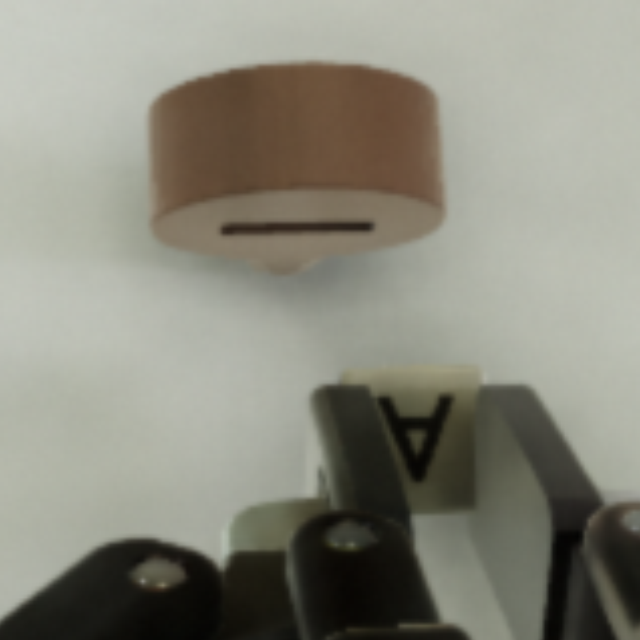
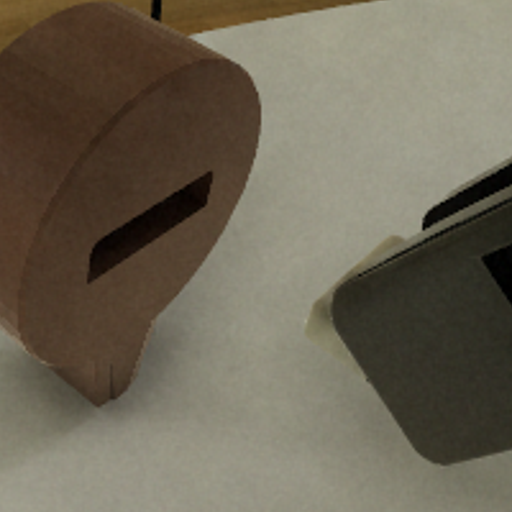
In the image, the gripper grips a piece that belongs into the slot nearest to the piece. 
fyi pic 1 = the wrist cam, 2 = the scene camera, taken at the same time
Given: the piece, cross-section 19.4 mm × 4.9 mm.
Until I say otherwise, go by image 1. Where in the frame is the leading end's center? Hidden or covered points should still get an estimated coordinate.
[411, 367]

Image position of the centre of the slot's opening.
[298, 227]

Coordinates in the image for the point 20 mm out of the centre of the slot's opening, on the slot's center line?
[304, 381]

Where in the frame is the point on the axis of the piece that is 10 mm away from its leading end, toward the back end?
[414, 443]

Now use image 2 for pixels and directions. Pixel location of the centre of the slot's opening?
[153, 223]

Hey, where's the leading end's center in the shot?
[348, 276]

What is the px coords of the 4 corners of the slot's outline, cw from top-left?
[91, 244], [215, 167], [205, 205], [86, 285]

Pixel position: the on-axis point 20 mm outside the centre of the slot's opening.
[302, 326]

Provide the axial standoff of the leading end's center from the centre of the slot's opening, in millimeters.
18.1

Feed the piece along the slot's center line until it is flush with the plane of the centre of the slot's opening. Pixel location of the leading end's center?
[226, 196]

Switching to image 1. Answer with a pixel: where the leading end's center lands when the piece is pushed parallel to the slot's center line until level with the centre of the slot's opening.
[404, 232]

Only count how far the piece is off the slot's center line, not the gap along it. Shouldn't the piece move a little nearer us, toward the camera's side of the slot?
Yes

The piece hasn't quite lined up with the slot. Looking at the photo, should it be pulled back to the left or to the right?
It should be pulled back to the left.

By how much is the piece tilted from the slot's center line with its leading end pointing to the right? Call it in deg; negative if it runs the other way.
0.6

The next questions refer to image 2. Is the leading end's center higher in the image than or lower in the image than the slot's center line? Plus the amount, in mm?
7.2 mm higher

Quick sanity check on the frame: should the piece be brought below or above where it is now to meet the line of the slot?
Below
